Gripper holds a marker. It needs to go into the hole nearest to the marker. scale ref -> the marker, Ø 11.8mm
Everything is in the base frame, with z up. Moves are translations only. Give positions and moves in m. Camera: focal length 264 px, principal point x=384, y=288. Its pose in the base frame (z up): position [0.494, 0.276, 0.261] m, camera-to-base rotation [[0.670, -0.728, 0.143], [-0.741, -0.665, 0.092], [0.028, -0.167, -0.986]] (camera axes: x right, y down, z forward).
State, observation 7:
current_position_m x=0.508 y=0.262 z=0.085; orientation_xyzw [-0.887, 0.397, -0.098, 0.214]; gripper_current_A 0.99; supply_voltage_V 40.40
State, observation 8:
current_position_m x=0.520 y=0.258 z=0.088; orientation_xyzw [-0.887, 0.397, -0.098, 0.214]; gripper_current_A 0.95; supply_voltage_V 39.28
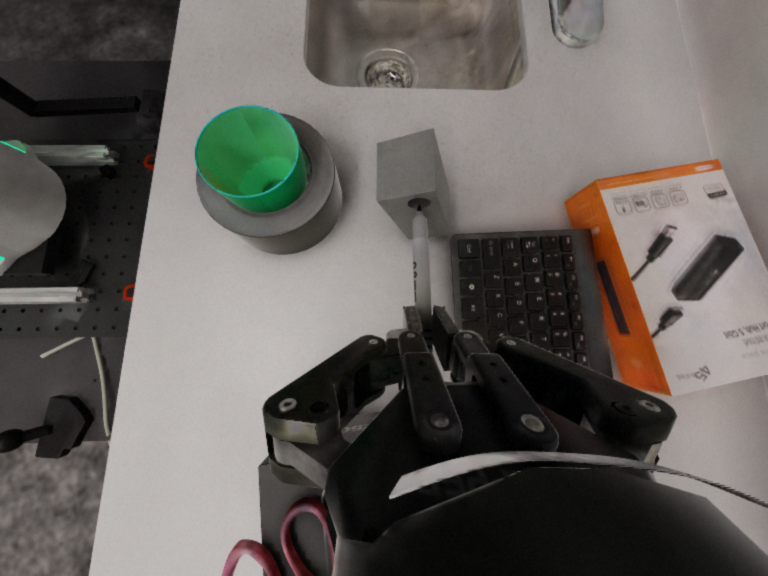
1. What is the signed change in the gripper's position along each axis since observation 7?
x=0.012 y=-0.004 z=0.003
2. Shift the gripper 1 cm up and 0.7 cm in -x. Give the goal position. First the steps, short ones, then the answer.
Now at x=0.520 y=0.258 z=0.088
Move by x=-0.007 y=0.000 z=0.010
x: 0.520 - 0.007 = 0.513
y: 0.258 + 0.000 = 0.258
z: 0.088 + 0.010 = 0.098
Final answer: x=0.513 y=0.258 z=0.098
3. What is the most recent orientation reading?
[-0.887, 0.397, -0.098, 0.214]
